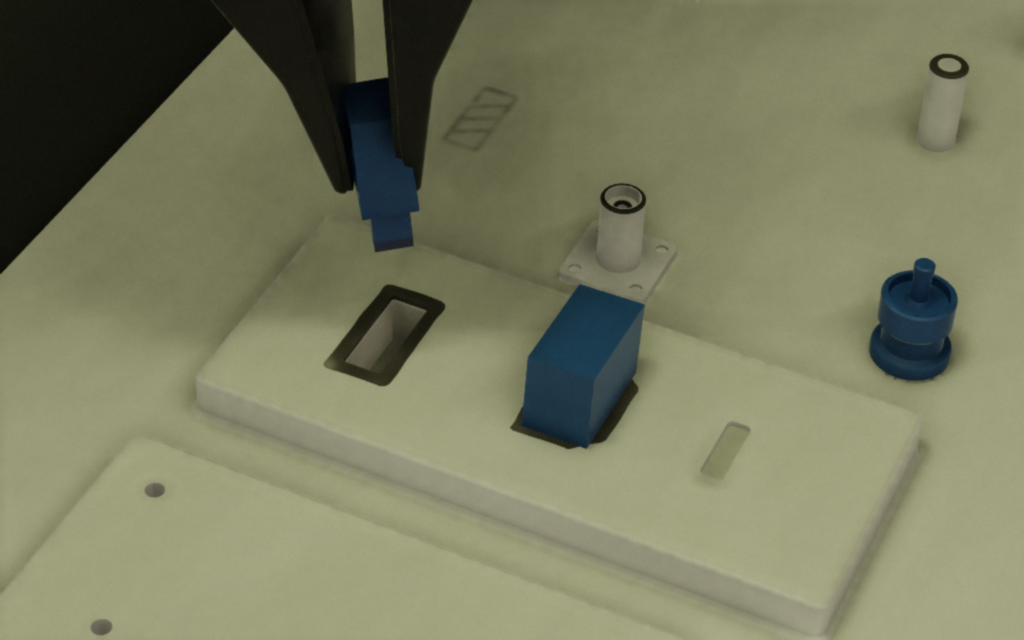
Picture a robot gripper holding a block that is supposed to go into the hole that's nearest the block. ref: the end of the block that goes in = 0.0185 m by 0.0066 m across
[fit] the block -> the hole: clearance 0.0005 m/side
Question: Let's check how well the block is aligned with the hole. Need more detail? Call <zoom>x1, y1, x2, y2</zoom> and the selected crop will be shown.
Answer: <zoom>180, 0, 600, 420</zoom>
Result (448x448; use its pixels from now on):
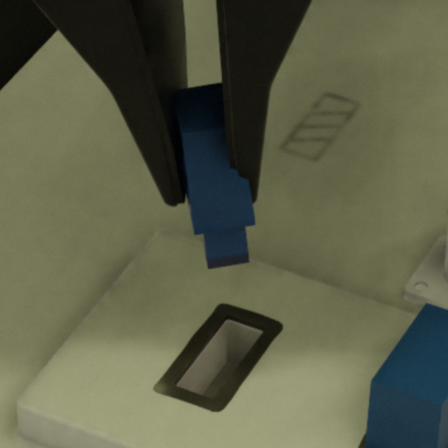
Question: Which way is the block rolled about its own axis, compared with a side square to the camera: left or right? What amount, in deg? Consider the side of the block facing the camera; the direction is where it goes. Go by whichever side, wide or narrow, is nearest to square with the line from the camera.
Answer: 4° right
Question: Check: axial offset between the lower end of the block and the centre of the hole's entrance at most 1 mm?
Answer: No
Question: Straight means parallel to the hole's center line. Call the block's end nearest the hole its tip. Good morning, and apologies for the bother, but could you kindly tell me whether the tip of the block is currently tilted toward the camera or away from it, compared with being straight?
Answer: Away
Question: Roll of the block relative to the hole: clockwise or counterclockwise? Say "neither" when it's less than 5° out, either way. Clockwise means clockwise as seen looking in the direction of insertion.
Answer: Counterclockwise
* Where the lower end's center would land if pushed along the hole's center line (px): (220, 357)
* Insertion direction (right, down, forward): [-0.03, 0.73, 0.68]
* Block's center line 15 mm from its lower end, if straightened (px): (219, 150)
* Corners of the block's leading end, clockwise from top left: (191, 186), (231, 180), (249, 262), (208, 269)
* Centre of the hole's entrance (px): (220, 356)
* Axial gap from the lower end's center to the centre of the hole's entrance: 28.9 mm
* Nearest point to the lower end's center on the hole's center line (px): (219, 222)
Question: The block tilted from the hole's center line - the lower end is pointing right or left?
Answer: Right
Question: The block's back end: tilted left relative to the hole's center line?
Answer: Yes
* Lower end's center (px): (219, 224)
